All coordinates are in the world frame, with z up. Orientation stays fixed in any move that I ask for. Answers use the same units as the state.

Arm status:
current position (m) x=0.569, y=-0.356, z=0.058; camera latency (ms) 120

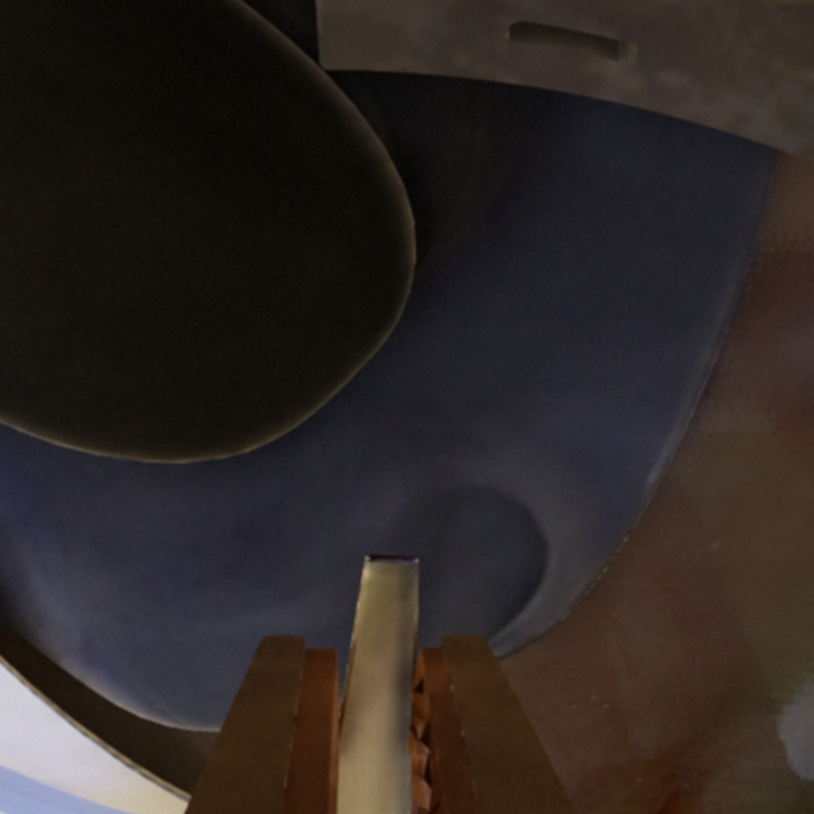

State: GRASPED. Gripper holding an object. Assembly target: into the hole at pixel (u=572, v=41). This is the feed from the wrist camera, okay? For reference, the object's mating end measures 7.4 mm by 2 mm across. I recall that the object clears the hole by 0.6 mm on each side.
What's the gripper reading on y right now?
-0.356 m
